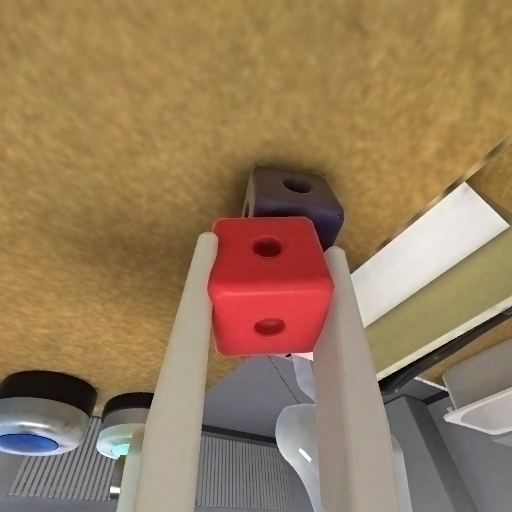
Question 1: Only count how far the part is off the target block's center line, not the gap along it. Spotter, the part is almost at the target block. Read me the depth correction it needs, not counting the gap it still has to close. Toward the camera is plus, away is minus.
-3.0 mm
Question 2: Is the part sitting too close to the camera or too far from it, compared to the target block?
Too close
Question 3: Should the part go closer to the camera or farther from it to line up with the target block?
Farther
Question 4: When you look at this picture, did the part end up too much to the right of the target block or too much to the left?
left
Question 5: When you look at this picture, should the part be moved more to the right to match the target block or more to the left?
right
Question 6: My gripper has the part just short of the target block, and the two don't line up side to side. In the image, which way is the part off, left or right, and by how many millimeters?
Left, 11.6 mm
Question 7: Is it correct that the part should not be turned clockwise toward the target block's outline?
No
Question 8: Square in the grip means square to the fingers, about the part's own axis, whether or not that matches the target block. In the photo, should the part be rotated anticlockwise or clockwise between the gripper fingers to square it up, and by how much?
It should be rotated 9° clockwise between the fingers.
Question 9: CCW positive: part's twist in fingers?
+9°
